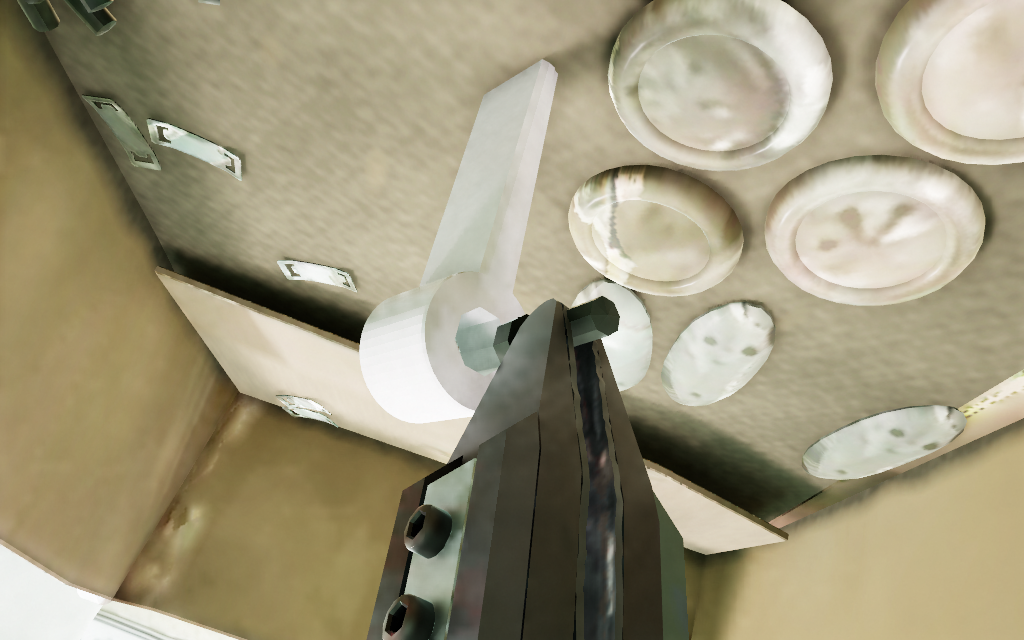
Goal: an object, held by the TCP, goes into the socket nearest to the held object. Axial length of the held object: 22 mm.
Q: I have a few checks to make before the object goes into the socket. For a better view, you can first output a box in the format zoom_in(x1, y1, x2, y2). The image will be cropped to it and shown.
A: zoom_in(440, 220, 690, 470)
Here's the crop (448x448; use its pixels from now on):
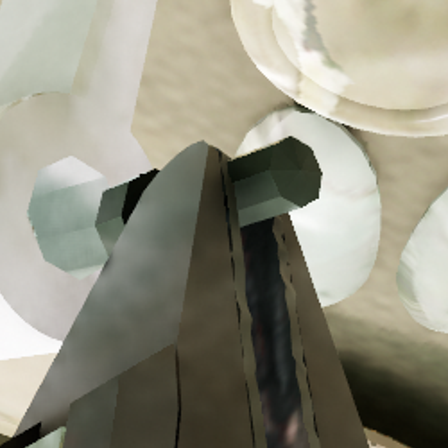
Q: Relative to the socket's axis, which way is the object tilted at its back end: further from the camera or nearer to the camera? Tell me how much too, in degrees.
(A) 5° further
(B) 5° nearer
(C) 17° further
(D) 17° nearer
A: B
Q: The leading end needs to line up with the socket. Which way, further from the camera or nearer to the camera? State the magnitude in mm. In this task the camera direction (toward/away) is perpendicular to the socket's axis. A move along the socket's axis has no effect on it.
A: 1 mm nearer
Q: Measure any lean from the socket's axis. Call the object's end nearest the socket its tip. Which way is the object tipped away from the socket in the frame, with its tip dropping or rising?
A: dropping
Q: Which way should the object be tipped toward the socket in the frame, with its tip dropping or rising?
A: rising
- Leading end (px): (134, 226)
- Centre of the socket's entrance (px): (75, 217)
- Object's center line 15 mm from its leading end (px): (242, 189)
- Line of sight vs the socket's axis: 42°
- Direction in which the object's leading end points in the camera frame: [-0.60, 0.23, 0.77]
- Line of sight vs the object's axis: 40°
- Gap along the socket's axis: 7 mm
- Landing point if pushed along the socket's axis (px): (84, 238)
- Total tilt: 6°
